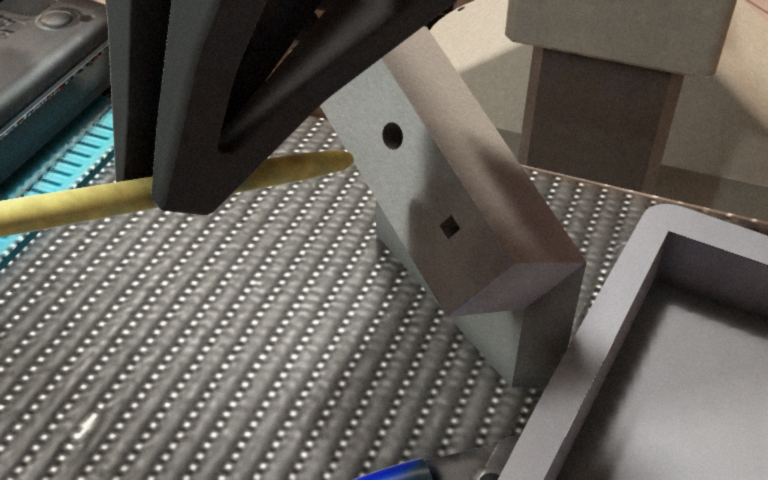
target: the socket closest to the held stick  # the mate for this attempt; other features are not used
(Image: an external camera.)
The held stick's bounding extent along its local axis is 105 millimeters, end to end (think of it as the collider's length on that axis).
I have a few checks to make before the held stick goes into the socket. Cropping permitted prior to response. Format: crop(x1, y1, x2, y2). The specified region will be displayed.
crop(250, 40, 480, 270)
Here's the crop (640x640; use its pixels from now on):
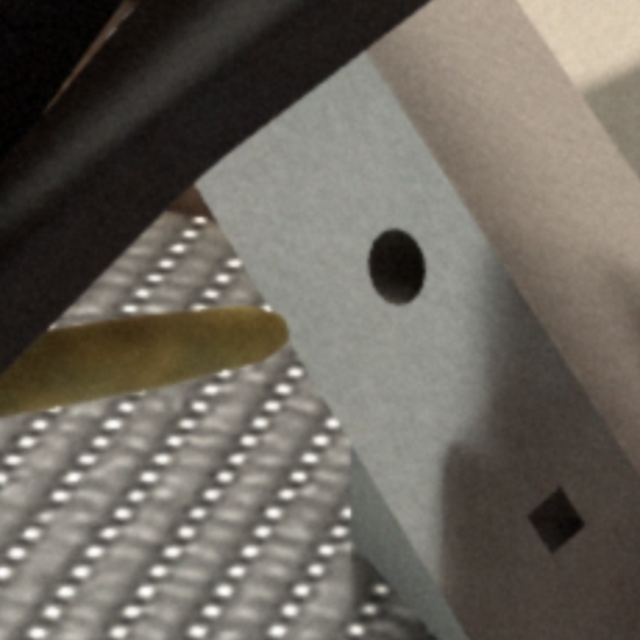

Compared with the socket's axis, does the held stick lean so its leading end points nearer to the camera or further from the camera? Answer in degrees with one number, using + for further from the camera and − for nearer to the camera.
-4

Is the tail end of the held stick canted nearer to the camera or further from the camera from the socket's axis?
Further

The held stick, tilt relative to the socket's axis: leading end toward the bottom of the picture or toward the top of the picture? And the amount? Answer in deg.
Up, 12°

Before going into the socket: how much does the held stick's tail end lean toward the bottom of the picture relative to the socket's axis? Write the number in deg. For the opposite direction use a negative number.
12

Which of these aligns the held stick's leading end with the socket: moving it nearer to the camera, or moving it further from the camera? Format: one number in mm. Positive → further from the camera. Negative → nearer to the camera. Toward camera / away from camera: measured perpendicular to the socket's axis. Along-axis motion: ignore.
5.6

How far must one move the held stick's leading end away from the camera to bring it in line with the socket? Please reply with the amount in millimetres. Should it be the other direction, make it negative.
5.6

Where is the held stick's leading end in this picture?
(276, 329)

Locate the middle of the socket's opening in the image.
(396, 267)

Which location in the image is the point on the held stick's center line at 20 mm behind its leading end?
(110, 358)

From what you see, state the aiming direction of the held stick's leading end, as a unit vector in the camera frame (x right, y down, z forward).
[0.64, -0.18, 0.74]

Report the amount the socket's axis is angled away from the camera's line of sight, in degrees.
35°

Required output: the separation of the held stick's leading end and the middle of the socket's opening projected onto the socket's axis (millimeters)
24.4 mm

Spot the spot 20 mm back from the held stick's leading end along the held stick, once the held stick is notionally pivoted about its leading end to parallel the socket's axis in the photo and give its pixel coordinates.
(126, 308)

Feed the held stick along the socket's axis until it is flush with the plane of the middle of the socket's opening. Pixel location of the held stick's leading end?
(432, 351)
